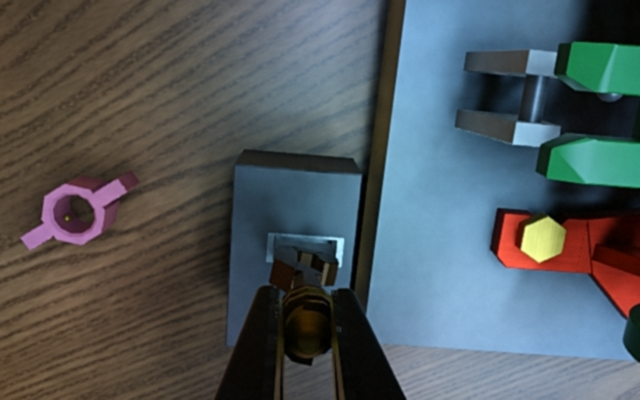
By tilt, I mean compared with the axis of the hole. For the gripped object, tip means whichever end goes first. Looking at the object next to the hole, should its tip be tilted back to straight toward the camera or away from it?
Its tip should be tilted back toward the camera.
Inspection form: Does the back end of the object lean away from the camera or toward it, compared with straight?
The back end leans 8° toward the camera.
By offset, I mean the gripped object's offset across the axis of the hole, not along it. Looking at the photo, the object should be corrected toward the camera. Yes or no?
Yes
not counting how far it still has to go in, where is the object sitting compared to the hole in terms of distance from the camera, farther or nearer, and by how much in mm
farther, 3.0 mm
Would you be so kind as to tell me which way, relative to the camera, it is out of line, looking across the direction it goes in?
Away from the camera
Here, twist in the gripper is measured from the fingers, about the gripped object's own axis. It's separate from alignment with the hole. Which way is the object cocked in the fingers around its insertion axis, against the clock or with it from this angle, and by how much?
With the clock, 15°
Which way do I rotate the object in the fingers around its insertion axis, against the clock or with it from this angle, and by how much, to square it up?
Against the clock, 15°
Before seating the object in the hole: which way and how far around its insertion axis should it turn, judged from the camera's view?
counterclockwise 8°
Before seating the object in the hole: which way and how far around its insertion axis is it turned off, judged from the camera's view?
clockwise 8°
